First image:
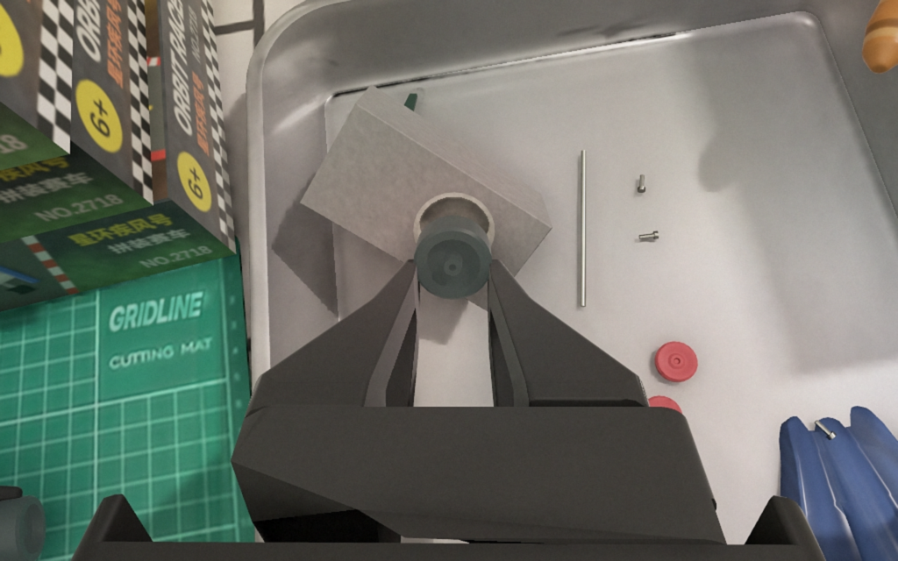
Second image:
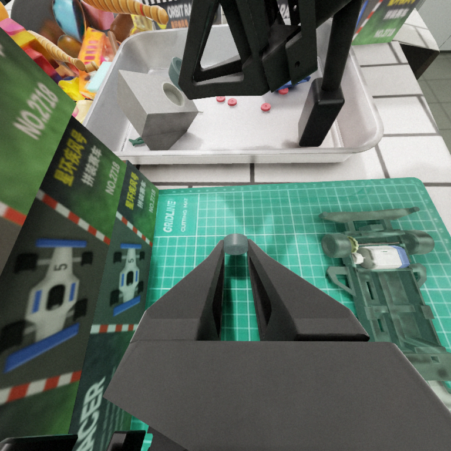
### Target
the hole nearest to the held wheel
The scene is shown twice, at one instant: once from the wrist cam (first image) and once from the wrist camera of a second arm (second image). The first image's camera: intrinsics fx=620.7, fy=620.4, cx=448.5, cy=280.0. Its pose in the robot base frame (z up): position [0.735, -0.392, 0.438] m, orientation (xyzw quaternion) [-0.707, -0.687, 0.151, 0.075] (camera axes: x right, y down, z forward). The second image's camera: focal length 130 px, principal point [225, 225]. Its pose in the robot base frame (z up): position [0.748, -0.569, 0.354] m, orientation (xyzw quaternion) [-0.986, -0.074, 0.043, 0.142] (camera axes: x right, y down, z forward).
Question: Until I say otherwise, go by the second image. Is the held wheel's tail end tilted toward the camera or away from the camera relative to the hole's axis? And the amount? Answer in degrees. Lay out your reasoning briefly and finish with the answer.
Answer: Leading end at [179, 81]
10 mm back along its center line: [183, 70]
If it were straight, that would be at [183, 71]
The difference has a component of 0.0 px away from the camera
At about 0.67 px/mm, that's 0.0 / 0.67 = 0.0 mm
Its tail end leans asin(0.0 / 10) = 0° that way
=> 0 deg
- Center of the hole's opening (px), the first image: [454, 231]
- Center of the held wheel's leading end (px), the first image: [453, 250]
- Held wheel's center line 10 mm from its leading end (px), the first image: [452, 263]
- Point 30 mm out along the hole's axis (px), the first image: [452, 274]
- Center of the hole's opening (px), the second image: [173, 94]
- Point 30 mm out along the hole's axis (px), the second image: [186, 64]
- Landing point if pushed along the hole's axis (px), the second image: [173, 94]
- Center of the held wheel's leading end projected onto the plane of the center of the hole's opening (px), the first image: [454, 231]
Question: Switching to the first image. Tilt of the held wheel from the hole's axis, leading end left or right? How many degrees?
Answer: 0 deg
